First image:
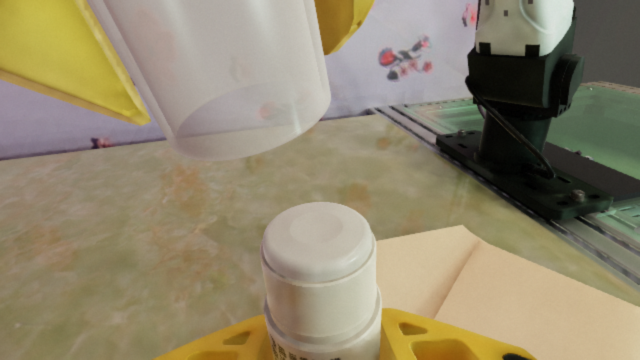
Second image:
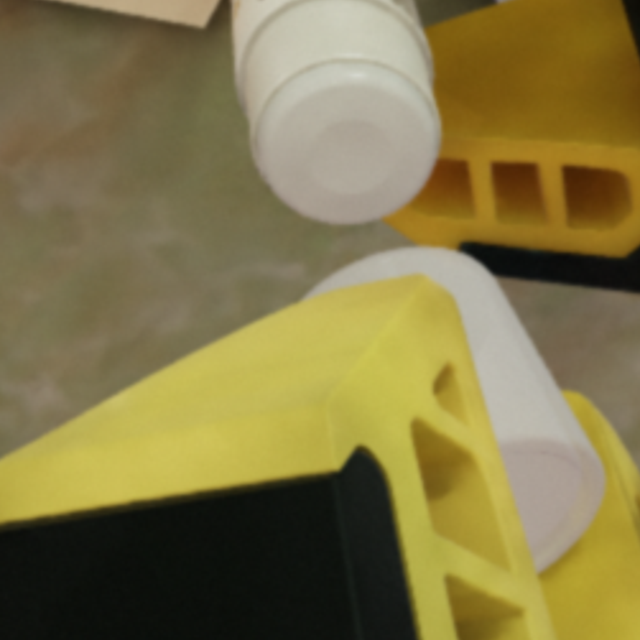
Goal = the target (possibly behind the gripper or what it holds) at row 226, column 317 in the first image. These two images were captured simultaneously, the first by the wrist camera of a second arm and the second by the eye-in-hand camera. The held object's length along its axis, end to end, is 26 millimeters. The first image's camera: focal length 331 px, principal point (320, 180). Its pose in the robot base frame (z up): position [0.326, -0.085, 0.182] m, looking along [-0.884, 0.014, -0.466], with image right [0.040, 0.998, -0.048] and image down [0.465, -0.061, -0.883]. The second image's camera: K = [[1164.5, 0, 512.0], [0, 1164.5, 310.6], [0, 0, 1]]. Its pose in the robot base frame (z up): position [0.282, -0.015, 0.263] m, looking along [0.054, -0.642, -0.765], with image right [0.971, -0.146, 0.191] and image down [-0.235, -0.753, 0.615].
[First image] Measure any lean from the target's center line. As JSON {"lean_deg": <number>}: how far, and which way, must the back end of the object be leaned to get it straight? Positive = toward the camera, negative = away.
{"lean_deg": -9.5}
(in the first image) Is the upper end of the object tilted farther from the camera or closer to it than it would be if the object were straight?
closer
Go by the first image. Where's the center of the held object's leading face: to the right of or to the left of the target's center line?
left
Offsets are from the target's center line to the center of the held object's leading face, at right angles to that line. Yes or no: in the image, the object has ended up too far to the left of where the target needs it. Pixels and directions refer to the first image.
Yes
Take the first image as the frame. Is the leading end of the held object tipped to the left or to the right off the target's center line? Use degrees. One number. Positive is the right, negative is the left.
9.8
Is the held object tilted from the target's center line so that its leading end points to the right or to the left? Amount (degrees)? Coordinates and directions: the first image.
right, 9.8 degrees
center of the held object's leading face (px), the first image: (251, 113)
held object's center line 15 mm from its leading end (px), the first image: (213, 9)
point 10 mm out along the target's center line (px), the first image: (314, 179)
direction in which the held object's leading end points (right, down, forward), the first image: [0.19, 0.77, 0.61]
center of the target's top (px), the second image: (349, 157)
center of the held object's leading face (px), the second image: (390, 337)
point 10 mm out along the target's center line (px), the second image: (357, 204)
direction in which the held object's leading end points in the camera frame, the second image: [-0.38, -0.67, 0.63]
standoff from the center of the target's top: 22.3 mm
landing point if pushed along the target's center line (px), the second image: (369, 220)
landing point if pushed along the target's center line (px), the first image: (268, 230)
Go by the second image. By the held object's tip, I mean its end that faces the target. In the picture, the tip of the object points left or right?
left
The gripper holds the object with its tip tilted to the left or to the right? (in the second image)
The tip is tilted to the left.
